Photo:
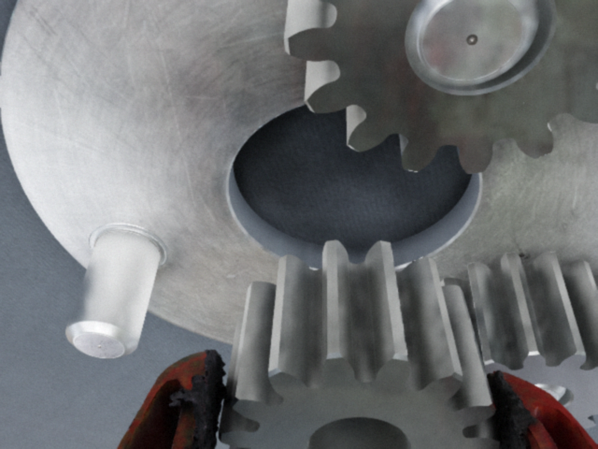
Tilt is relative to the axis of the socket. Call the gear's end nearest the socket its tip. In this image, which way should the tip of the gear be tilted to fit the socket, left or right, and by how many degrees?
Right, 1.8 degrees
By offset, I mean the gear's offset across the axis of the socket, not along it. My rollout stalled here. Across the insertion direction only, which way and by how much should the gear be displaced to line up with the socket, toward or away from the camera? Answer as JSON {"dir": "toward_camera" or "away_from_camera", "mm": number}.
{"dir": "toward_camera", "mm": 7}
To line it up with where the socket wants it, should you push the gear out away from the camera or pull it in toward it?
Pull in
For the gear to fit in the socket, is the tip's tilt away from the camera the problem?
Yes
